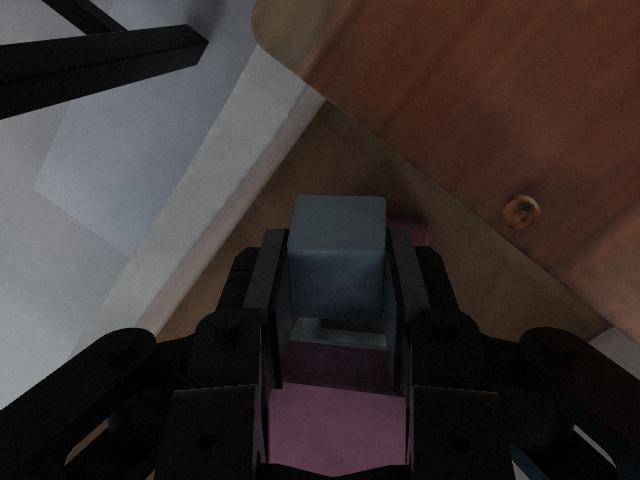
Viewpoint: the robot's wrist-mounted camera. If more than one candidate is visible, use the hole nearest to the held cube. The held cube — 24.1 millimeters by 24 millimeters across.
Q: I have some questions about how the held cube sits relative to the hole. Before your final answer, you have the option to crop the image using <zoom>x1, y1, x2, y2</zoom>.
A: <zoom>180, 170, 420, 410</zoom>
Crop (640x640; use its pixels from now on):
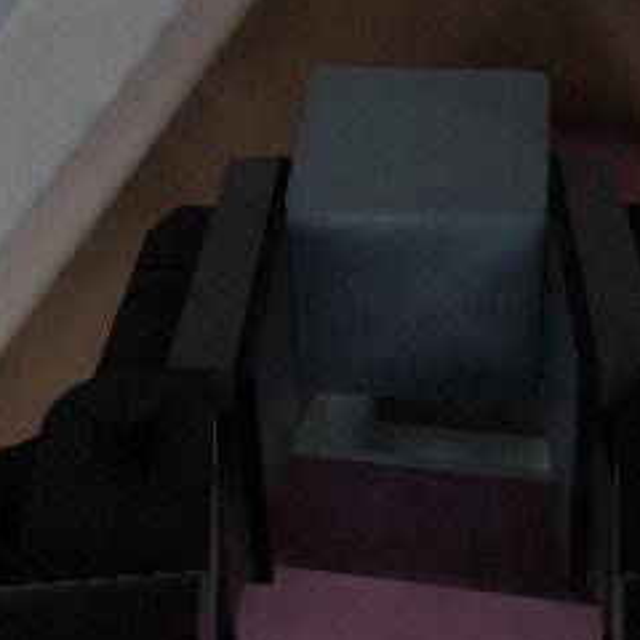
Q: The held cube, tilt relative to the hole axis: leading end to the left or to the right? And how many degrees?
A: left, 1°
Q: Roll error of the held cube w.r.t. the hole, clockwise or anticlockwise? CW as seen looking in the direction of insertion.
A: anticlockwise
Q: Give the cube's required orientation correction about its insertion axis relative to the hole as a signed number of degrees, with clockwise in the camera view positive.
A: 7°
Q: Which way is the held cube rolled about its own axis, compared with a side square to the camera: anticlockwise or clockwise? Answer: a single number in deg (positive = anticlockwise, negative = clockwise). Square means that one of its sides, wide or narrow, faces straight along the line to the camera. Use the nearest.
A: -5
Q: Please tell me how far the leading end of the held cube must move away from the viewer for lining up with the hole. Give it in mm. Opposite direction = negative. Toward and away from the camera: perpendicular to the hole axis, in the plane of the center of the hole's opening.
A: -0.6
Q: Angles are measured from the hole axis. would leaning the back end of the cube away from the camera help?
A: yes
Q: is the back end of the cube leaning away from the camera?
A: no
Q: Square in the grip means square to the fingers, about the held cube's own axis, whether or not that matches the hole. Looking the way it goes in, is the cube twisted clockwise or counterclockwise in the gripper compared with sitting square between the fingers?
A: It's twisted clockwise in the gripper.
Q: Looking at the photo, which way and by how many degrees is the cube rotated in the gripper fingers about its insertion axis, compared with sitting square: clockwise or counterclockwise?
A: clockwise, 4°
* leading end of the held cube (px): [425, 317]
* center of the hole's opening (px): [454, 387]
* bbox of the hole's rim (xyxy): [309, 318, 583, 471]
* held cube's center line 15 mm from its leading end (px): [423, 208]
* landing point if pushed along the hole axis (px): [426, 385]
